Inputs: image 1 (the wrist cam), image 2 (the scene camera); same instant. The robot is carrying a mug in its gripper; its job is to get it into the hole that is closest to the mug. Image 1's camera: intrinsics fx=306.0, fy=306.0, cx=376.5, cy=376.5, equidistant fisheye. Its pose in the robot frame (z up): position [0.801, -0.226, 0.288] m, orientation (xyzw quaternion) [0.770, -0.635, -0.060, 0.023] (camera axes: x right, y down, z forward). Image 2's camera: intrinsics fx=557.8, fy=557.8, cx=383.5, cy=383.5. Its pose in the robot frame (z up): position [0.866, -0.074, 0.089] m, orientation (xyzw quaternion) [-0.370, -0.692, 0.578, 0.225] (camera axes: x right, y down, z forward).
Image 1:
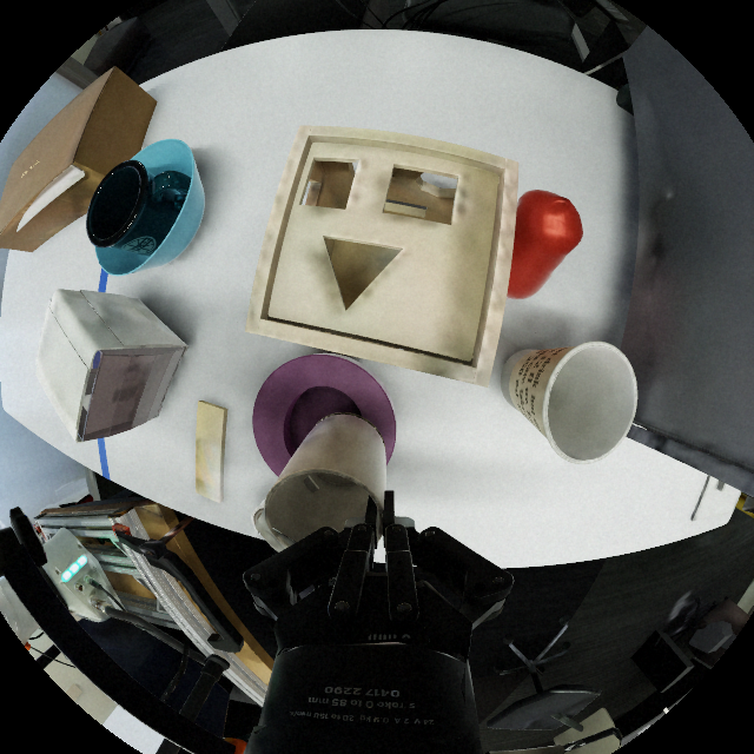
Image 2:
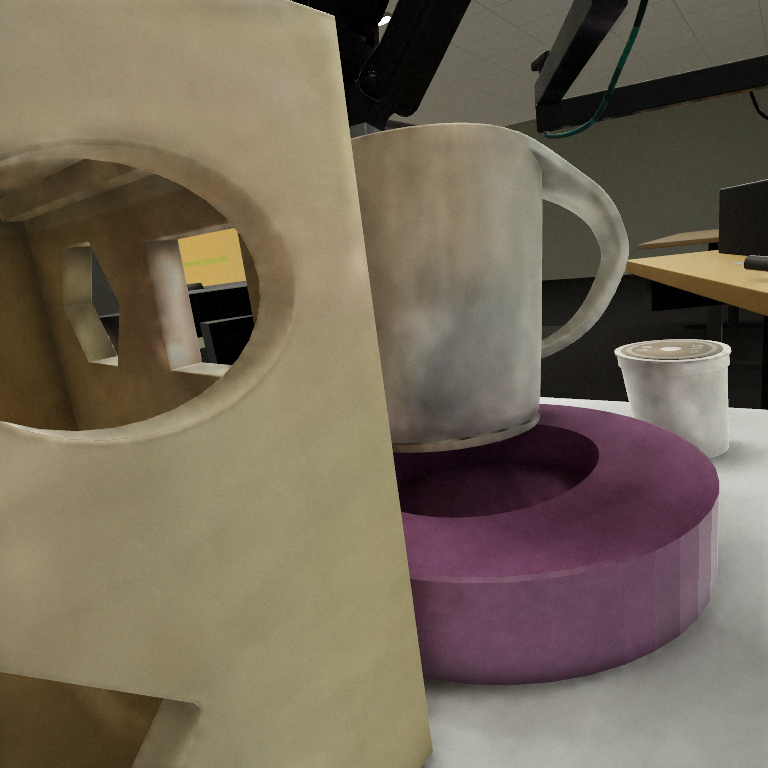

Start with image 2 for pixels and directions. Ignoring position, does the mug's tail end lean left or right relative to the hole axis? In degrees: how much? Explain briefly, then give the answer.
Leading end at (441, 425)
50 mm back along its center line: (433, 299)
If it were straight, that would be at (428, 300)
The difference has a component of 4.2 px right
At about 2.62 px/mm, that's 4.2 / 2.62 = 1.6 mm
Its tail end leans asin(1.6 / 50) = 2° that way, so its leading end points left
=> 2° right
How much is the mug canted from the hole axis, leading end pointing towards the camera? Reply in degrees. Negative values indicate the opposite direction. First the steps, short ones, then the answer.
If it were straight, the mug would be seen about 72° from end-on
It's seen about 77° from end-on
Its tail end leans 77 - 72 = 5° farther from the camera, so its leading end points closer to the camera
=> 5
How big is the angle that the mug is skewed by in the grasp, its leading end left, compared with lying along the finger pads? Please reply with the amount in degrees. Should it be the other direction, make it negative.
1
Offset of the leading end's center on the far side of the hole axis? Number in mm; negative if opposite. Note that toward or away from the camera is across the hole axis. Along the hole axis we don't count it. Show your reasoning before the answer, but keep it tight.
Image 2: leading end at (441, 425), hole at (480, 461)
Image 1: leading end at (342, 452), hole at (320, 430)
Let g be the gap along the axis, d the offset away from image 2's camera, and s the offset to the right in image 2
s ≈ -13.3 mm
In image 2 it looks 15.1 mm out along the axis: 0.93 g + 0.37 d + 0.01 s = 15.1
In image 1 it looks 30.1 mm across the axis (right is positive): 0.9 d - 0.45 s = 30.1
Solving: g = 5.7 mm, d = 26.8 mm
=> 26.8
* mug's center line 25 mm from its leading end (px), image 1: (338, 465)
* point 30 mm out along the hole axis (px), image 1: (311, 439)
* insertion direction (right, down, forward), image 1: [0.06, -0.11, 0.99]
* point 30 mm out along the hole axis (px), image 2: (473, 378)
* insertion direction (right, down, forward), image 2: [0.12, 0.97, 0.23]
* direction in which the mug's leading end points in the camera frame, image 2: [0.08, 0.99, 0.15]
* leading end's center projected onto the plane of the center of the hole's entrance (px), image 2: (442, 438)
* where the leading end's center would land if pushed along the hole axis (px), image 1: (343, 450)
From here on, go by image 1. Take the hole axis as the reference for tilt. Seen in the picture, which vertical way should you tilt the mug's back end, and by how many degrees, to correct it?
Up, 5°
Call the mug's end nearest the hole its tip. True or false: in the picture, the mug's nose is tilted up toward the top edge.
True
